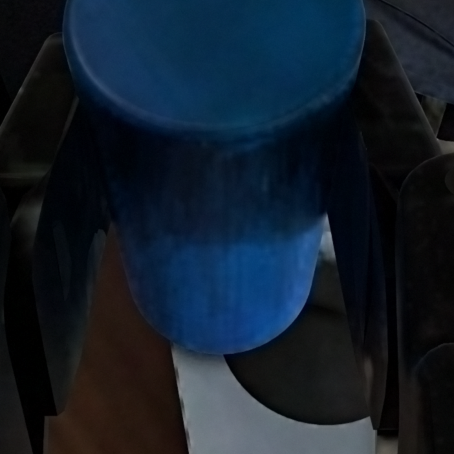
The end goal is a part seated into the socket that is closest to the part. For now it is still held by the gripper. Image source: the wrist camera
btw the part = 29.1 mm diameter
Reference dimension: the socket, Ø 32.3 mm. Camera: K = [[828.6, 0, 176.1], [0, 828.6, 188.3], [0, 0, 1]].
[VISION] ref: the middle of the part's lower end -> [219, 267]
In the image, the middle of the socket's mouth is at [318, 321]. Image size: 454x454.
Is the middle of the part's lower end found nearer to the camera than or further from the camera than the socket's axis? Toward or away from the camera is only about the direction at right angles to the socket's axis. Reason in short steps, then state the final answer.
Lower end at [219, 267], socket at [318, 321]
Gap along the axis ≈ 5.2 mm
Pushed straight in, it lands at [219, 280]
Its miss has a component of 27.6 px further from the camera
Scale that way ≈ 5.82 px/mm
Offset = 27.6 / 5.82 = 4.7 mm
=> Further

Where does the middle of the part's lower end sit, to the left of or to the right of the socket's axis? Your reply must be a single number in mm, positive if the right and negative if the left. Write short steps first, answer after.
Lower end at [219, 267], socket at [318, 321]
Gap along the axis ≈ 5.2 mm
Pushed straight in, it lands at [219, 280]
Its miss has a component of 103.7 px to the left
Scale that way ≈ 6.27 px/mm
Offset = 103.7 / 6.27 = 16.5 mm
=> -16.5

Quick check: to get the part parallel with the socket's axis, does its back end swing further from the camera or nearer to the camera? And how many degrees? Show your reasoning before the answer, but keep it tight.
If it were straight, the part would be seen about 24° from end-on
It's seen about 24° from end-on
Its back end leans 24 - 24 = 0°
=> 0°

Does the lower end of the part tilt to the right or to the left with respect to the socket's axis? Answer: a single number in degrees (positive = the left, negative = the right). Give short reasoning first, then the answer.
Lower end at [219, 267]
50 mm back along its center line: [213, 72]
If it were straight, that would be at [216, 75]
The difference has a component of 2.6 px to the left
At about 9.44 px/mm, that's 2.6 / 9.44 = 0.3 mm
Its back end leans asin(0.3 / 50) = 0° that way
=> 0

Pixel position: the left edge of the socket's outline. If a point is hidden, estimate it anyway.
[217, 307]

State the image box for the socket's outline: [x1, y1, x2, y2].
[217, 231, 423, 424]

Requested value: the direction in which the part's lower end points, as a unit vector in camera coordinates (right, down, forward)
[0.06, 0.49, 0.87]
